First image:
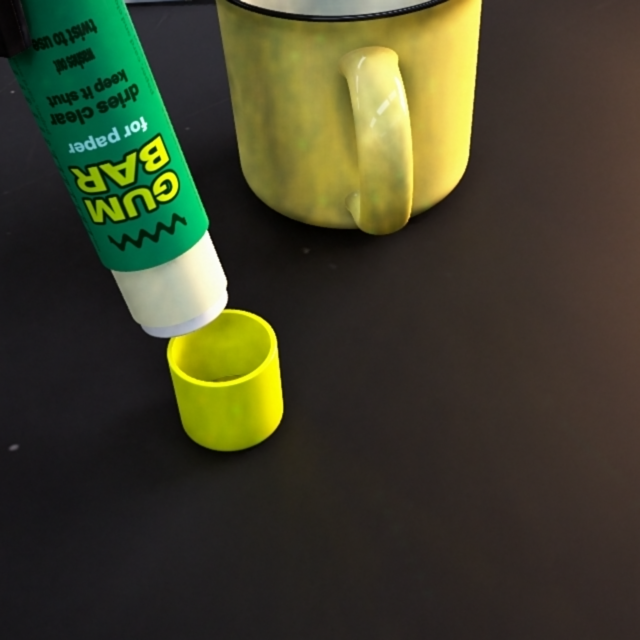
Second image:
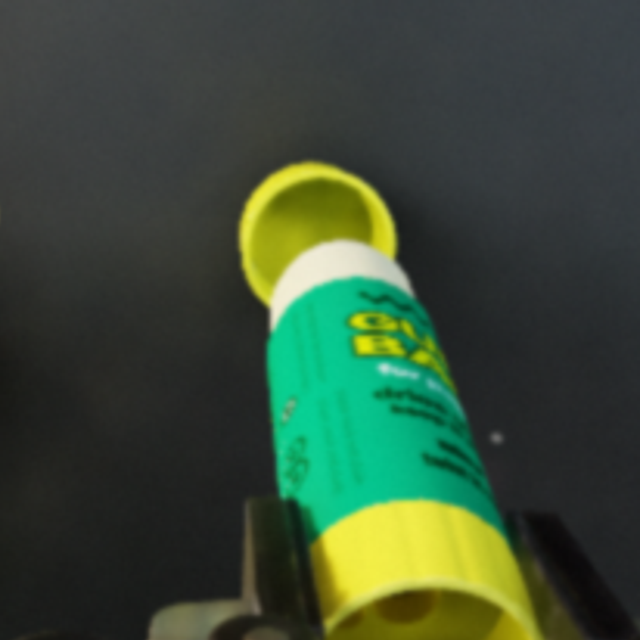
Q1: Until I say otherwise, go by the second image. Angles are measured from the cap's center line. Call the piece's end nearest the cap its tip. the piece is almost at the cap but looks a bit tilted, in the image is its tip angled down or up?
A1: its tip is angled up.

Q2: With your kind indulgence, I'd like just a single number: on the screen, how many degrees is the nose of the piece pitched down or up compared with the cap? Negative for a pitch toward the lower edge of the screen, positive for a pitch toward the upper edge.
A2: +15°

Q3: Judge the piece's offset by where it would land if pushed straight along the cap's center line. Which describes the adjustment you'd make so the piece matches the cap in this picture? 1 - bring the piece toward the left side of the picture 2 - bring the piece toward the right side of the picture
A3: 1

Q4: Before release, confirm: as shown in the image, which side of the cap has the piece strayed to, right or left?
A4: Right

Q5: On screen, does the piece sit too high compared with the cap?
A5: No
